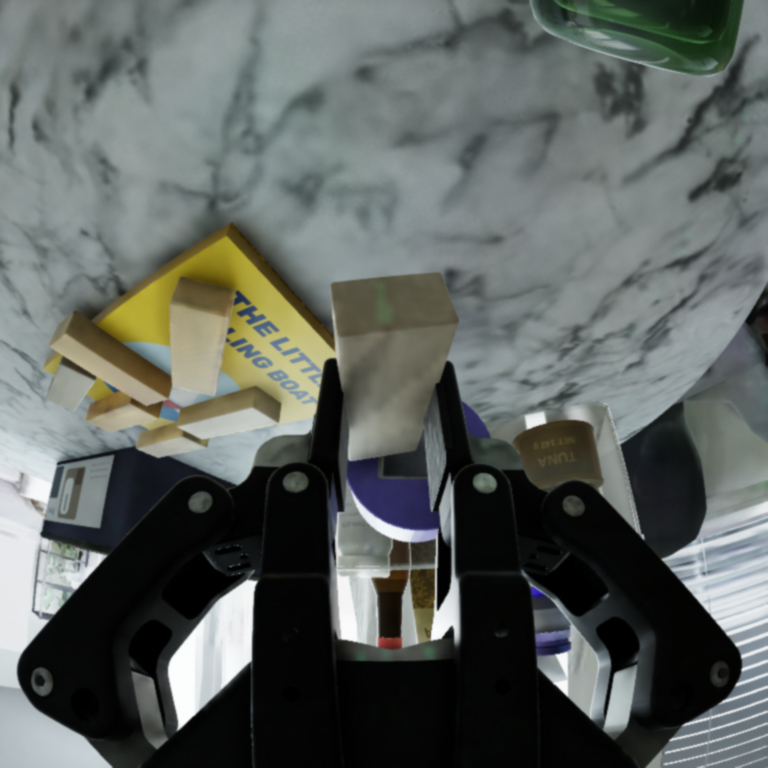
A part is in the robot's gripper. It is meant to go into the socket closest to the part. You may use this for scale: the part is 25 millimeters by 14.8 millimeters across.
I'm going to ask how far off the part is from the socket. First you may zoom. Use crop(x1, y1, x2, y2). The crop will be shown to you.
crop(220, 270, 500, 550)
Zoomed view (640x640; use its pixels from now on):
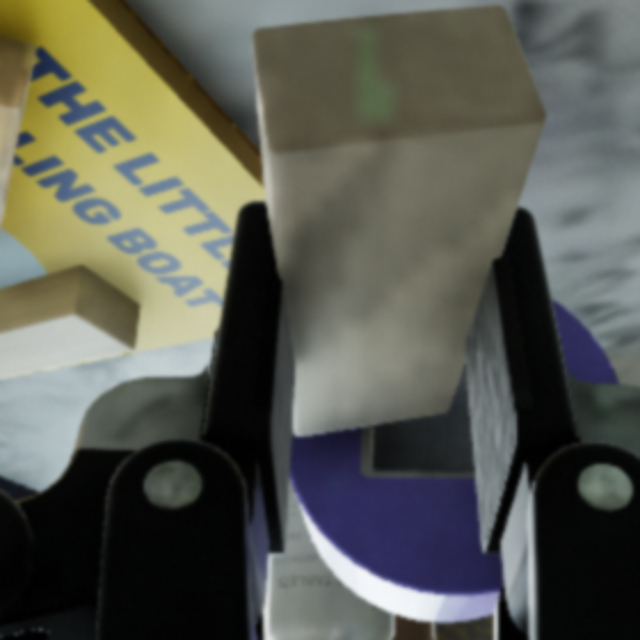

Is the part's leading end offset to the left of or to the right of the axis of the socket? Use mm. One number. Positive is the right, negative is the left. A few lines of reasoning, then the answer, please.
Leading end at (364, 383), socket at (457, 420)
Gap along the axis ≈ 1.6 mm
Pushed straight in, it lands at (364, 387)
Its miss has a component of 95.2 px to the left
Scale that way ≈ 6.2 px/mm
Offset = 95.2 / 6.2 = 15.4 mm
=> -15.4

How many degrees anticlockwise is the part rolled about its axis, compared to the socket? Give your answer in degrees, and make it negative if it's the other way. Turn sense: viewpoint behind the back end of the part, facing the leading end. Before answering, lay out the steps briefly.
Across its leading end, its midline runs from (287, 395) to (439, 371)
Matched to the socket, that would run from (286, 380) to (441, 386)
So it's rolled about 12° anticlockwise
=> 12

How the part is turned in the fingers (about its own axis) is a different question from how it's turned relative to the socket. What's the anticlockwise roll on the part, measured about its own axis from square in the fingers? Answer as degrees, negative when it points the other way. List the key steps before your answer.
Across its leading end, its midline runs from (287, 395) to (439, 371)
Square in the fingers, that would run from (286, 381) to (441, 385)
So it's rolled about 11° anticlockwise
=> 11

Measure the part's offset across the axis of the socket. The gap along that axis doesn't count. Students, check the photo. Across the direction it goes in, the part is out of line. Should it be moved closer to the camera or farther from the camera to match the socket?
Closer

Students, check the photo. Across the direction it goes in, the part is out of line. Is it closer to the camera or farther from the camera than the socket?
Farther

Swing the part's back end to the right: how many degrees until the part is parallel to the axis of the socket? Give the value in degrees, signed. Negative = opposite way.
-3

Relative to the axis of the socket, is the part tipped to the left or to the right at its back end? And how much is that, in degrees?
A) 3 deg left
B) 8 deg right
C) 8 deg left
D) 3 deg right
D

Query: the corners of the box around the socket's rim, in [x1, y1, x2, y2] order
[370, 369, 544, 472]

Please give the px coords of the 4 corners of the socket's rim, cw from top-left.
(373, 369), (539, 371), (544, 472), (370, 471)

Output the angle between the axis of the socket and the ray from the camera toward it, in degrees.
20 deg

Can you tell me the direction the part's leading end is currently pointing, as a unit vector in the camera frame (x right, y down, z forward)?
[-0.05, 0.50, 0.87]

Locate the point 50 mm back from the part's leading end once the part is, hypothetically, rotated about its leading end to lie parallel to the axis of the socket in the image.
(355, 219)
